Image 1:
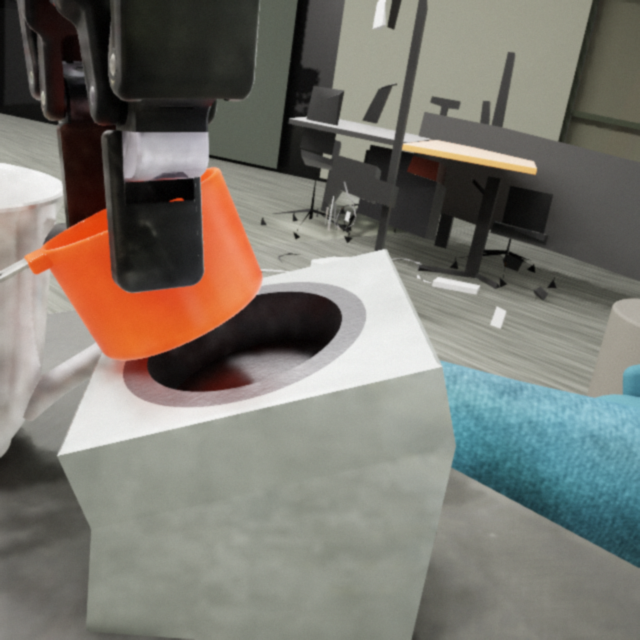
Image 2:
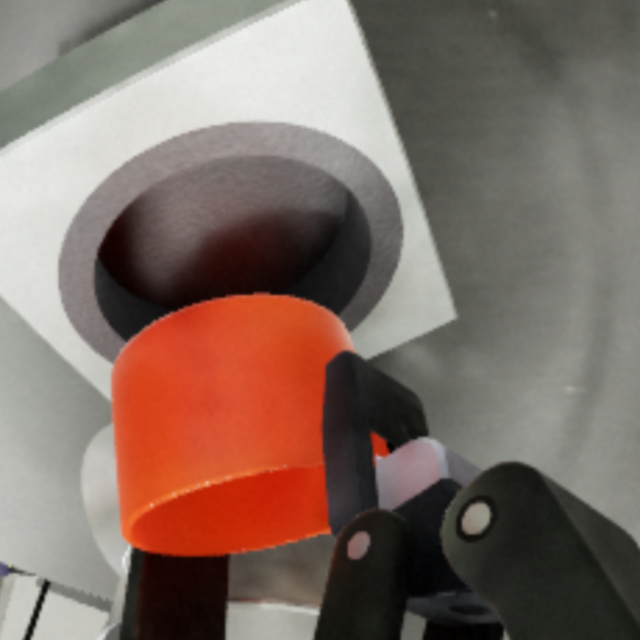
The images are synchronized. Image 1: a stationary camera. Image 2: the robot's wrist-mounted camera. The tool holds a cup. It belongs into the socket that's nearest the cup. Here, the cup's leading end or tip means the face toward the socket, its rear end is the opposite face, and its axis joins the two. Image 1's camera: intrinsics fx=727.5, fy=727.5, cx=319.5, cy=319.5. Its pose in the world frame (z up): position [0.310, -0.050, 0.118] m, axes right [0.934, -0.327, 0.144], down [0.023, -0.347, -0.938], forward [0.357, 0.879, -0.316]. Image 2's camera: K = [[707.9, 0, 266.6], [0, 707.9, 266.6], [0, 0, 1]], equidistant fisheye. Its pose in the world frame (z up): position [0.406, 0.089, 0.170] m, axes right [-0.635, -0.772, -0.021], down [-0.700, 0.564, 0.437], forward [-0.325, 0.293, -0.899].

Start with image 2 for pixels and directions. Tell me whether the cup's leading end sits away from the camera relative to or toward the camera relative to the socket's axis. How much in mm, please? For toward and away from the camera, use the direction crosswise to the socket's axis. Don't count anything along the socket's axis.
Away, 18.1 mm
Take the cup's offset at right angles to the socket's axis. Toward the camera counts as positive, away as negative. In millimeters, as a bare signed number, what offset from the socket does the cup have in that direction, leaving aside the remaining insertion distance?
-18.1
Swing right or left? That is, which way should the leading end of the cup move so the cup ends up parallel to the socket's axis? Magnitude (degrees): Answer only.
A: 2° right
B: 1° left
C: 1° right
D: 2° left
D
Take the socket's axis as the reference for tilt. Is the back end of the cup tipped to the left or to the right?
left
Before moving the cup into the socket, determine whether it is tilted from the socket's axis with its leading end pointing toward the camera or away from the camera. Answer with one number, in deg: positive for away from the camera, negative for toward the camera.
-10
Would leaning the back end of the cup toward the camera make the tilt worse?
No
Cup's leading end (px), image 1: (186, 317)
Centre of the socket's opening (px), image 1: (244, 336)
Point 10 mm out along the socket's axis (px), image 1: (235, 304)
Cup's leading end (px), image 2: (229, 358)
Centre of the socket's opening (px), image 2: (236, 274)
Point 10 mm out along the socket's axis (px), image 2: (246, 310)
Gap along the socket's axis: 5.4 mm
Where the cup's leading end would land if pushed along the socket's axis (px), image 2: (225, 339)
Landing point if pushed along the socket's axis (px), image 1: (192, 333)
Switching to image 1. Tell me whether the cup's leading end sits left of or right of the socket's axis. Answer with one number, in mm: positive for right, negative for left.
-14.0
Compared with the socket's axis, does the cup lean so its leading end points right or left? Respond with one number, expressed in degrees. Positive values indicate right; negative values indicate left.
8
